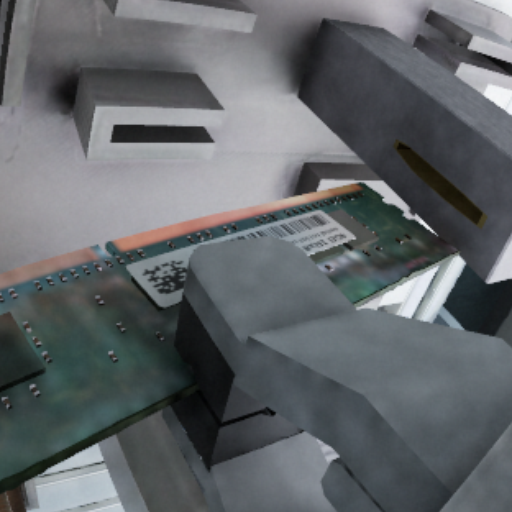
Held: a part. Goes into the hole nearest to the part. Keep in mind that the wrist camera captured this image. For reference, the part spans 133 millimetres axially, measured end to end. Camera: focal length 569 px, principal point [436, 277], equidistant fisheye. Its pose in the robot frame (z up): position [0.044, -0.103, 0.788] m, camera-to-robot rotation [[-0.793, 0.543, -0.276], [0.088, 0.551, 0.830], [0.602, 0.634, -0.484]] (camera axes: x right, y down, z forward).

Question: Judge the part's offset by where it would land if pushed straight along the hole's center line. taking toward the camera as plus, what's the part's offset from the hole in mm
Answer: -4.7 mm
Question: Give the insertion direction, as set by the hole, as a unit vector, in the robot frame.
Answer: [-0.83, 0.56, 0.00]
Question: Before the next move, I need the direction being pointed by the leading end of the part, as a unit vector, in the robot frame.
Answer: [-0.75, 0.59, -0.29]
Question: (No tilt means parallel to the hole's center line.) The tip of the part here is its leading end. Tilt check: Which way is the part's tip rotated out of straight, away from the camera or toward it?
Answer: The tip is rotated 16° away from the camera.
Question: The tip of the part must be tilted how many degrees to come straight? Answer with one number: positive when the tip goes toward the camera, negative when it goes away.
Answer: +16°
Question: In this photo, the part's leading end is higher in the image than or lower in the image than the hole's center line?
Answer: lower
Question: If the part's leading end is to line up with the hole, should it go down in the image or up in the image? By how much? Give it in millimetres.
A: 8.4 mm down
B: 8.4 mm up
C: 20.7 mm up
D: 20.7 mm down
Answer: B
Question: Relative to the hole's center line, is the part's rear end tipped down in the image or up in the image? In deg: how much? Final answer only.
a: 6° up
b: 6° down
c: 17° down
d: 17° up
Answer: b
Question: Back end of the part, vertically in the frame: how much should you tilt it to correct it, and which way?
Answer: 6°, up
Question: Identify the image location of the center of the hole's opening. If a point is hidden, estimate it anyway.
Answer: [435, 180]
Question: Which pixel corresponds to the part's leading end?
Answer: [408, 217]
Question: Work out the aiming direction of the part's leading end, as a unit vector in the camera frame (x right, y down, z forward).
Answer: [0.48, -0.26, 0.84]
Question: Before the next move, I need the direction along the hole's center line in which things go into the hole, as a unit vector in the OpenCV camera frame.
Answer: [0.71, -0.14, 0.69]
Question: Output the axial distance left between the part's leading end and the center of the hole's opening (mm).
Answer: 5.5 mm
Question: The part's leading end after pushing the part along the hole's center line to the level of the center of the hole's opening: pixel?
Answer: [424, 215]
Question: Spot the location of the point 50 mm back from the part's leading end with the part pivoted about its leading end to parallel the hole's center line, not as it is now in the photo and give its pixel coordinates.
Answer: [214, 238]
